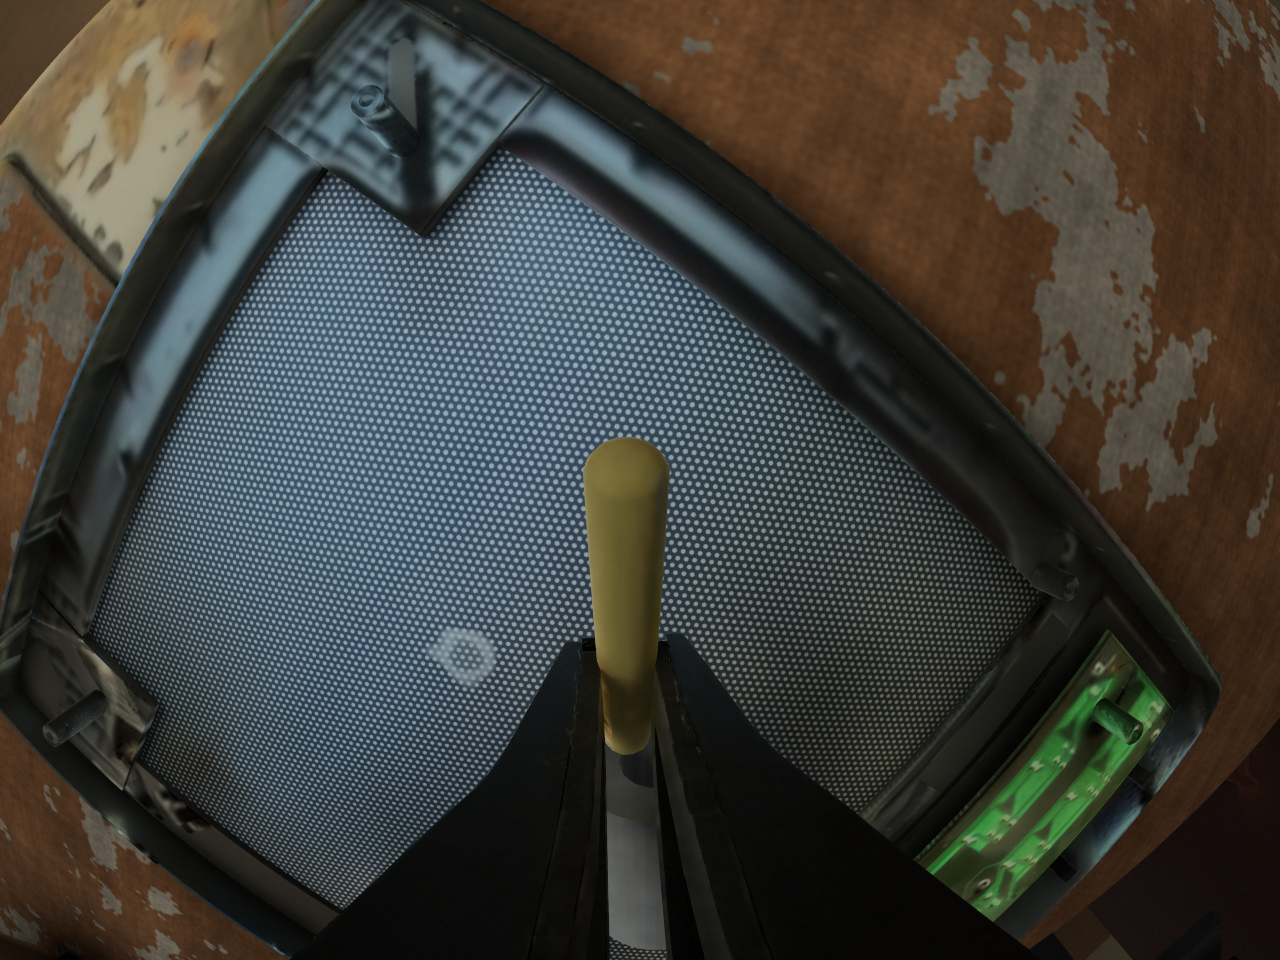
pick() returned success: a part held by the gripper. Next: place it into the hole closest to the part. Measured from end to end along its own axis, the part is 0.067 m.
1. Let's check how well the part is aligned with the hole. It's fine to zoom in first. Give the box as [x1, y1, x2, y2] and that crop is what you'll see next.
[490, 550, 770, 830]
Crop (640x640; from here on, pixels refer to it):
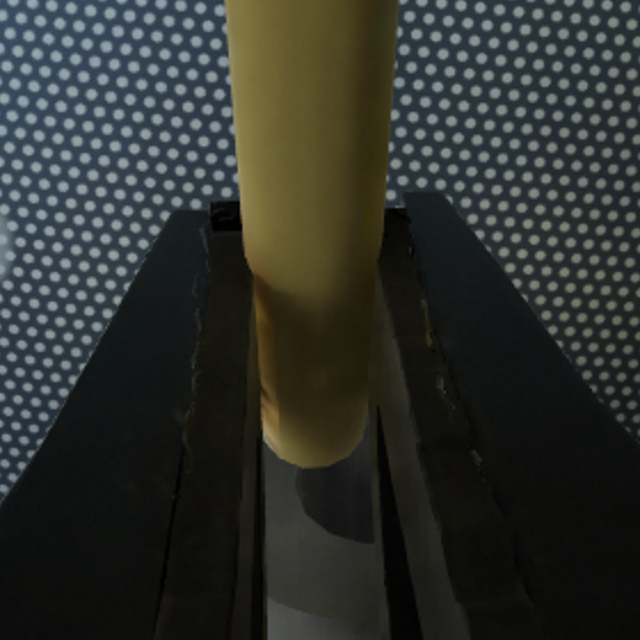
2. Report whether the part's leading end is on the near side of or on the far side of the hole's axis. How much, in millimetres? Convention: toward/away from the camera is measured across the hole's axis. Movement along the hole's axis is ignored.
0.2 mm to the far side
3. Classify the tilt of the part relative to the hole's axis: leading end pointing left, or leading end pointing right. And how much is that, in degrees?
1° left
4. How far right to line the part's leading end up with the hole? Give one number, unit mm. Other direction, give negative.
4.8
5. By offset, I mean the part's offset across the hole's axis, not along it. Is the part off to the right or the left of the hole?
It's off to the left.
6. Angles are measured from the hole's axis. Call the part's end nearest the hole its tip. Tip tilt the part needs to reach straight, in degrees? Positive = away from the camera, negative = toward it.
-24°
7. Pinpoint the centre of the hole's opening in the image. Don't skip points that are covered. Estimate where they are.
(377, 481)
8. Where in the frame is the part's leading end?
(313, 428)
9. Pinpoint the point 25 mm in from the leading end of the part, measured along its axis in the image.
(312, 281)
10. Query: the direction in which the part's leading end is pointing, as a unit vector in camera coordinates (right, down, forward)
[-0.01, 0.69, 0.72]
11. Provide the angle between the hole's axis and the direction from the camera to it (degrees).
43
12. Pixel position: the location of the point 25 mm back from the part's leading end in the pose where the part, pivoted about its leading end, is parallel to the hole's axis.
(304, 159)
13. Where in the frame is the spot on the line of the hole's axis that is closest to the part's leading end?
(377, 429)
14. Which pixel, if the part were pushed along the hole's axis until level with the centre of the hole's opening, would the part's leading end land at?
(314, 481)
